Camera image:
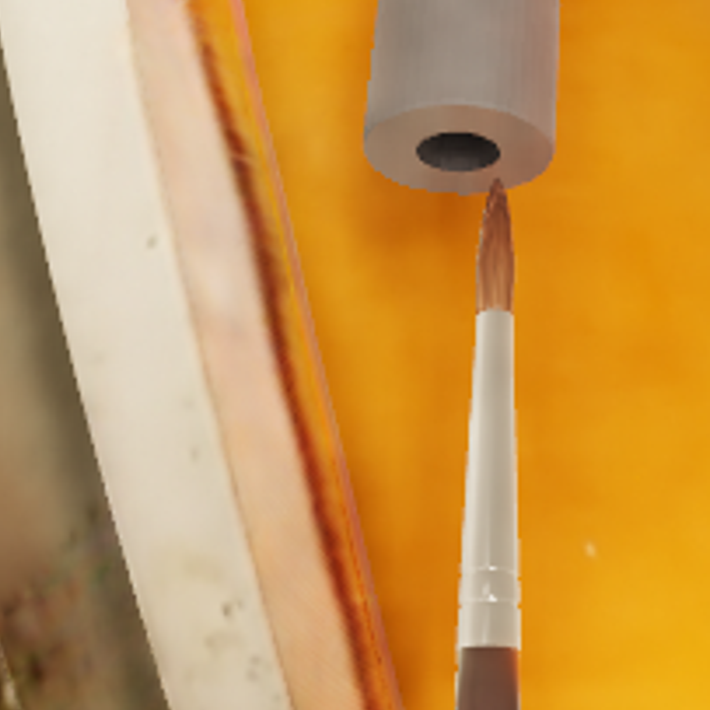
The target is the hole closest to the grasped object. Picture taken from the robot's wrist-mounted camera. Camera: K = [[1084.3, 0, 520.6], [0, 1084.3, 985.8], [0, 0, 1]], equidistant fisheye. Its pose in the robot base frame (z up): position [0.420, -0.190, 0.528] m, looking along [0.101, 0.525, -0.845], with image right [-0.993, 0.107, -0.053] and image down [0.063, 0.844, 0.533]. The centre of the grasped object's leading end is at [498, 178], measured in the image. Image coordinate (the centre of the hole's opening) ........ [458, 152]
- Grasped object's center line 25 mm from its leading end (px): [493, 370]
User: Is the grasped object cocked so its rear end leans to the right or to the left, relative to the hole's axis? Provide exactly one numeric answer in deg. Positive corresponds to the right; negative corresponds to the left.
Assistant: 1.1
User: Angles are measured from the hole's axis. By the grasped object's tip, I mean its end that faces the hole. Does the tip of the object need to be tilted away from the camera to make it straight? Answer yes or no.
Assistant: no
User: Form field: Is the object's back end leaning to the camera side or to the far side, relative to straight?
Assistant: The back end leans 5.4° to the camera side.
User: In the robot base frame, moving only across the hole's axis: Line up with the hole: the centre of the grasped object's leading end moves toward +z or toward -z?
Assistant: +z
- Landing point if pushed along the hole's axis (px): [498, 165]
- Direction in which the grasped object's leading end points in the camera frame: [0.01, -0.99, -0.13]
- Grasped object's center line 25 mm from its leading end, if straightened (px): [488, 379]
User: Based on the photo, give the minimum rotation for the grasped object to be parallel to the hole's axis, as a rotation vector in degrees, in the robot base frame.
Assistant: [-5, 1, -2]
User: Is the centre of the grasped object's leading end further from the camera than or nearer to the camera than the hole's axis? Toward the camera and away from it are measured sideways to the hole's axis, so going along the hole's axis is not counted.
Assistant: Further
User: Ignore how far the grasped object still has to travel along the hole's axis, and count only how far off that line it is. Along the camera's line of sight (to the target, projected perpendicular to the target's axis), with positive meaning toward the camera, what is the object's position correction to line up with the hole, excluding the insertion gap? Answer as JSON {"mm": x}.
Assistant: {"mm": 2.5}
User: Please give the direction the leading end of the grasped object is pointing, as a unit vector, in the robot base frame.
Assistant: [-0.09, -0.90, -0.42]
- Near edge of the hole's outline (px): [458, 131]
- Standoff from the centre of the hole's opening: 1.8 mm
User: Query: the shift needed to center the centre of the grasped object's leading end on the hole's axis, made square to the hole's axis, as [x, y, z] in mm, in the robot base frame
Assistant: [3.9, -1.5, 2.8]
